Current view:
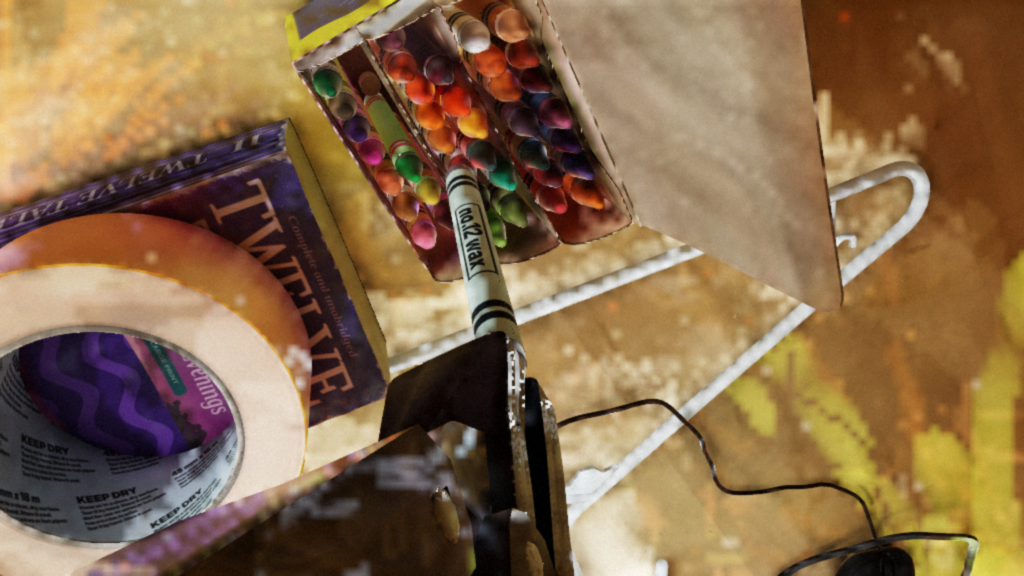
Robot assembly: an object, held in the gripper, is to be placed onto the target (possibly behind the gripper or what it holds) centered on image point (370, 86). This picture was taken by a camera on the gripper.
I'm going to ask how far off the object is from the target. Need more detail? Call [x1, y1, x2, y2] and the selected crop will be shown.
[340, 50, 560, 270]
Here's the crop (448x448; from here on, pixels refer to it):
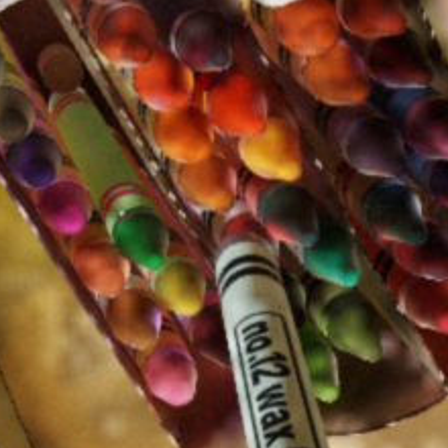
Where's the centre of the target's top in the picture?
(62, 73)
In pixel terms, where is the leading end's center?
(243, 258)
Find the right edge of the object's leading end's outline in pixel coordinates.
(273, 257)
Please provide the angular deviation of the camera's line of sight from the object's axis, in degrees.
23.2
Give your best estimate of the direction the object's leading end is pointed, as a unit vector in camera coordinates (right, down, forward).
[-0.15, -0.51, 0.84]
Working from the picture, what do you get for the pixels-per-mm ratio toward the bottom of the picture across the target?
5.7
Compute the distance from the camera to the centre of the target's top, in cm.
28.5 cm
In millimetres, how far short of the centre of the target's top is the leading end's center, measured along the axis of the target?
Hard to tell when looking along the axis: probably 79 to 108 mm. A look from the side would help.
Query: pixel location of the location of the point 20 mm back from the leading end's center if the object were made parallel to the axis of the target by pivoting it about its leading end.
(283, 314)
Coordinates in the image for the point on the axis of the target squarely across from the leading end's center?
(161, 246)
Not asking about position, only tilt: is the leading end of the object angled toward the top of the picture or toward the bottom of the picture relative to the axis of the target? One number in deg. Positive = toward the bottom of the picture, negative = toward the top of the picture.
-3.3
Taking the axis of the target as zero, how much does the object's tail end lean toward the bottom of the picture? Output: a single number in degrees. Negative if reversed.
3.3
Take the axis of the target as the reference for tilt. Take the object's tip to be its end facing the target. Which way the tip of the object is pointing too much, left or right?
It points too much to the right.
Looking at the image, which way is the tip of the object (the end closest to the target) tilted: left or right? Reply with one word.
right
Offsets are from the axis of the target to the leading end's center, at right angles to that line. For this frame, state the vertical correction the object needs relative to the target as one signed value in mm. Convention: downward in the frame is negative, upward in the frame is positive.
+3 mm
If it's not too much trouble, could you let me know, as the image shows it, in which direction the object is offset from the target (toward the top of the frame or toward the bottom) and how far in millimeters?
Toward the bottom of the frame, 3 mm
